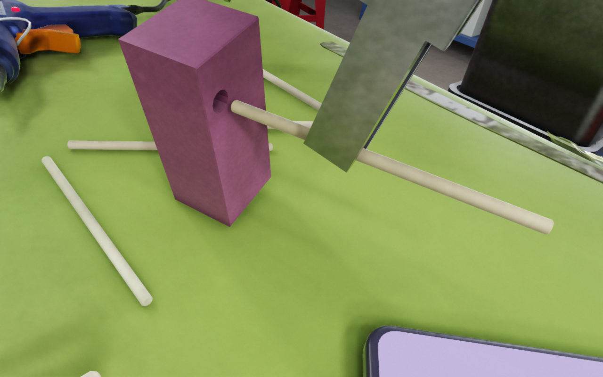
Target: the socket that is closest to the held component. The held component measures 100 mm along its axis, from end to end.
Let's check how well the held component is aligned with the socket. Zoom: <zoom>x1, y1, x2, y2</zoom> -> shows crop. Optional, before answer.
<zoom>190, 30, 330, 170</zoom>
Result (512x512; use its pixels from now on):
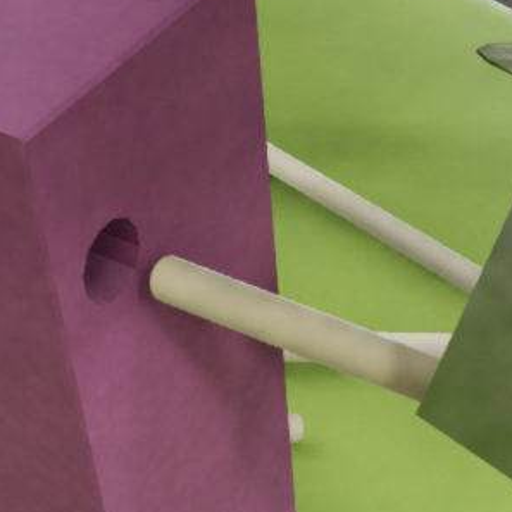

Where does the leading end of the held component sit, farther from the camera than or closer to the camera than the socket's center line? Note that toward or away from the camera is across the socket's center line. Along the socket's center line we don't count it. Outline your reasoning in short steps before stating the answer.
Leading end at (160, 275), socket at (112, 261)
Gap along the axis ≈ 2.9 mm
Pushed straight in, it lands at (134, 265)
Its miss has a component of 22.2 px farther from the camera
Scale that way ≈ 6.09 px/mm
Offset = 22.2 / 6.09 = 3.6 mm
=> farther

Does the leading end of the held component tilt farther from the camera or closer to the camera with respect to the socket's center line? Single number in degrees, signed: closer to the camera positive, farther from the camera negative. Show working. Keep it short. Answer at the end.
If it were straight, the held component would be seen about 59° from end-on
It's seen about 61° from end-on
Its back end leans 61 - 59 = 2° farther from the camera, so its leading end points closer to the camera
=> 2

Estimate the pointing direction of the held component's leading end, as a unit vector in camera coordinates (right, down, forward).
[-0.88, -0.38, 0.30]

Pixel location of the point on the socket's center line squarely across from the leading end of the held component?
(138, 272)

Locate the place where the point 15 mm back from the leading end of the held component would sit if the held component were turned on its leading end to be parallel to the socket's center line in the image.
(301, 331)
